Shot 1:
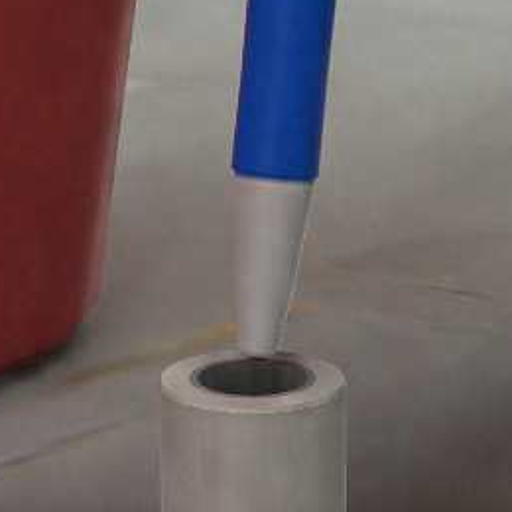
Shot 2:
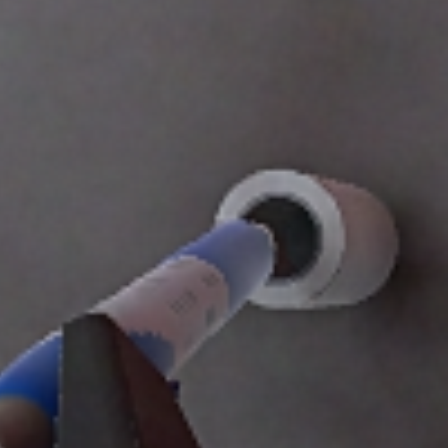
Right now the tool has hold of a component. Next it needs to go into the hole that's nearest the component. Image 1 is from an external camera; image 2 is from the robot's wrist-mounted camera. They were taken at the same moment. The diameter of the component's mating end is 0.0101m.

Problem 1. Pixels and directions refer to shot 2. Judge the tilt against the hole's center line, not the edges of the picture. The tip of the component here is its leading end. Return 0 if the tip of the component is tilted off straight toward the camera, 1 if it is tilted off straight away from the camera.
1
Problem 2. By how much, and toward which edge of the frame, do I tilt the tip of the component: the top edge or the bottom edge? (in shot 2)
7.4° toward the bottom edge
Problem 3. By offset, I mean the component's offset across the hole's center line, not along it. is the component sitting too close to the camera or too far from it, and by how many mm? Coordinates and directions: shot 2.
too far from the camera, 1.9 mm
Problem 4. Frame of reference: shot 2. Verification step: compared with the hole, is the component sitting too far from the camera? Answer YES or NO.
YES
